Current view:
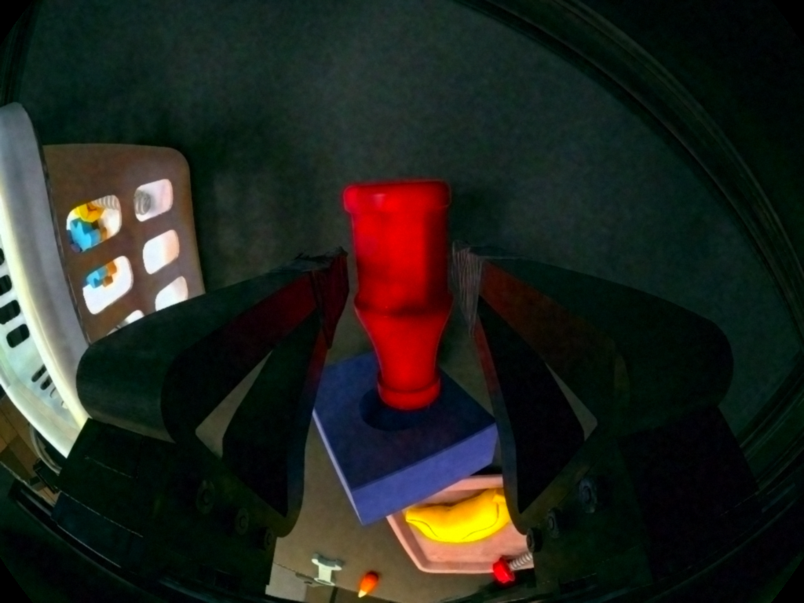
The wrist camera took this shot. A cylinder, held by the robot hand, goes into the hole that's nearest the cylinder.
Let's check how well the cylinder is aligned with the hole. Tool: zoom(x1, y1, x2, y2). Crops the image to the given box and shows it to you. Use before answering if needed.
zoom(260, 140, 640, 520)
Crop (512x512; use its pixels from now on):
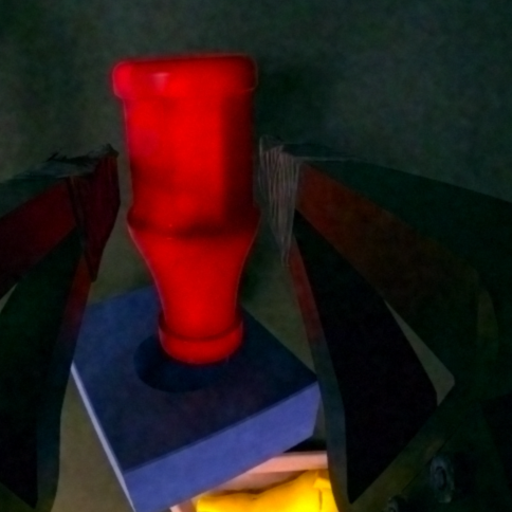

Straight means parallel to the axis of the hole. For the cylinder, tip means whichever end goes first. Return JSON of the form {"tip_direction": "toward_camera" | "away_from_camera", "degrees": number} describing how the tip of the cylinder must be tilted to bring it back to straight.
{"tip_direction": "away_from_camera", "degrees": 2.7}

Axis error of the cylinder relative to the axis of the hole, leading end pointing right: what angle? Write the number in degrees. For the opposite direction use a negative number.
-0.6

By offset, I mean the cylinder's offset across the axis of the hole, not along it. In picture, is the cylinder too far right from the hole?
Yes

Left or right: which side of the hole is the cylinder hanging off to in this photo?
right

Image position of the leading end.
[201, 338]

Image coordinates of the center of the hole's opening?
[180, 357]

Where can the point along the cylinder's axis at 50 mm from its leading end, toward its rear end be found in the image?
[190, 166]

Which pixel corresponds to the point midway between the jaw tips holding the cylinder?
[190, 155]

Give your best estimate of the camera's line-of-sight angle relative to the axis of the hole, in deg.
46.5°

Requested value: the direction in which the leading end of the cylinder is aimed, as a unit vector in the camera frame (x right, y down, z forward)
[0.06, 0.92, 0.39]

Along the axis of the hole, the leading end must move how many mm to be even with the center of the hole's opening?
7 mm

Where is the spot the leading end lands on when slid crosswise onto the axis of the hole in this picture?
[178, 339]

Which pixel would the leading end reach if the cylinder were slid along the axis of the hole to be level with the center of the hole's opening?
[202, 356]

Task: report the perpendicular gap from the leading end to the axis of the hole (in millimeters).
6 mm
